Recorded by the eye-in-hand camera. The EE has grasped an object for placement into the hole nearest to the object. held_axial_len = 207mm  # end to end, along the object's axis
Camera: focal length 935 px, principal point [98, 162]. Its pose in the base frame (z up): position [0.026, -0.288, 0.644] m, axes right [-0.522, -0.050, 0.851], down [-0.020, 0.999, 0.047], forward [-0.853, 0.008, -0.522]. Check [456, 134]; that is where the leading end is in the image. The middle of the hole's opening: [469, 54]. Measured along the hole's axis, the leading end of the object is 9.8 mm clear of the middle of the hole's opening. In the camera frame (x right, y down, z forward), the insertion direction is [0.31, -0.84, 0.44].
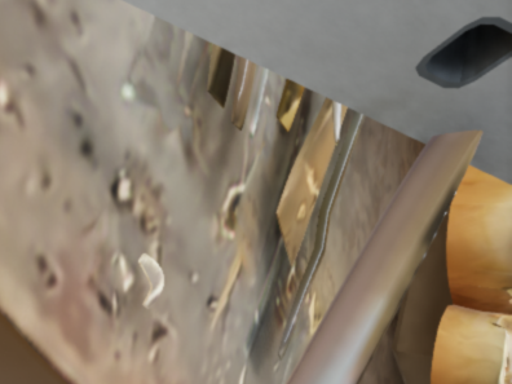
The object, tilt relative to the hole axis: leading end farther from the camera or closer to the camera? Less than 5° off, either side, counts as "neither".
Closer
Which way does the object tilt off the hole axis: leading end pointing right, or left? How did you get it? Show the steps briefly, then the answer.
Leading end at [456, 134]
20 mm back along its center line: [358, 313]
If it were straight, that would be at [423, 323]
The difference has a component of 66.4 px left
At about 11.56 px/mm, that's 66.4 / 11.56 = 5.7 mm
Its tail end leans asin(5.7 / 20) = 17° that way, so its leading end points right
So: Right
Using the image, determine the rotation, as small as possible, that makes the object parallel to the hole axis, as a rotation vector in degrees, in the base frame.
[17, -10, -9]
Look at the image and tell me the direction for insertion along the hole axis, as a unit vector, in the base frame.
[-0.52, -0.86, 0.00]
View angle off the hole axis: 53°
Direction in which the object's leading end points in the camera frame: [0.51, -0.85, 0.12]
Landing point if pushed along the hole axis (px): [470, 54]
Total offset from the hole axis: 0.1 mm
